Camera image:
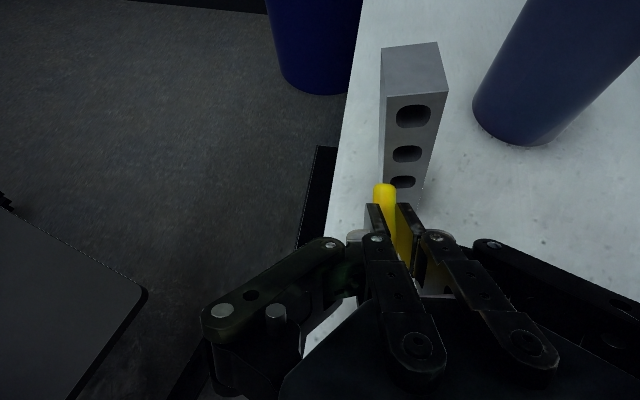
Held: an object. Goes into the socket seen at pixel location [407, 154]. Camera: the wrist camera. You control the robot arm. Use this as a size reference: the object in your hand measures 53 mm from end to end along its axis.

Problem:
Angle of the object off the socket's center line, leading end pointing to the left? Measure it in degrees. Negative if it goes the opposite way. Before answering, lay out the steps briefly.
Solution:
Leading end at (384, 185)
10 mm back along its center line: (384, 202)
If it were straight, that would be at (386, 201)
The difference has a component of 2.0 px to the left
At about 1.88 px/mm, that's 2.0 / 1.88 = 1.1 mm
Its back end leans asin(1.1 / 10) = 6° that way, so its leading end points to the right
So: -6

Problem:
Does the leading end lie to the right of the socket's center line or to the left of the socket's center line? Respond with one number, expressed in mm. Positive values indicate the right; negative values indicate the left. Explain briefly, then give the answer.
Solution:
Leading end at (384, 185), socket at (407, 154)
Gap along the axis ≈ 6.0 mm
Pushed straight in, it lands at (383, 176)
Its miss has a component of 25.6 px to the left
Scale that way ≈ 1.92 px/mm
Offset = 25.6 / 1.92 = 13.3 mm
So: -13.3

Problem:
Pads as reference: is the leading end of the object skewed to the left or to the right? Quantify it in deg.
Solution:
2 degrees right

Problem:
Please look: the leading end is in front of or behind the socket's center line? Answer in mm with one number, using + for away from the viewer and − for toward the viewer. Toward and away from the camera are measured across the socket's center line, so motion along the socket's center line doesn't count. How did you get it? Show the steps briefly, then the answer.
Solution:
Leading end at (384, 185), socket at (407, 154)
Gap along the axis ≈ 6.0 mm
Pushed straight in, it lands at (383, 176)
Its miss has a component of 18.2 px away from the viewer
Scale that way ≈ 1.04 px/mm
Offset = 18.2 / 1.04 = 17.5 mm
So: +17.5

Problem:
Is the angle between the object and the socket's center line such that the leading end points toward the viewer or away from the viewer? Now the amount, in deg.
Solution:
12 degrees toward

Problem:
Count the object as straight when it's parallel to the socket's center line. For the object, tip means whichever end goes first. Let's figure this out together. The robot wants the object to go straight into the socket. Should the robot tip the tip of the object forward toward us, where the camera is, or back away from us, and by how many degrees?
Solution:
Back away from us, 12 degrees.
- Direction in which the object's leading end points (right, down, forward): [0.06, -0.96, 0.27]
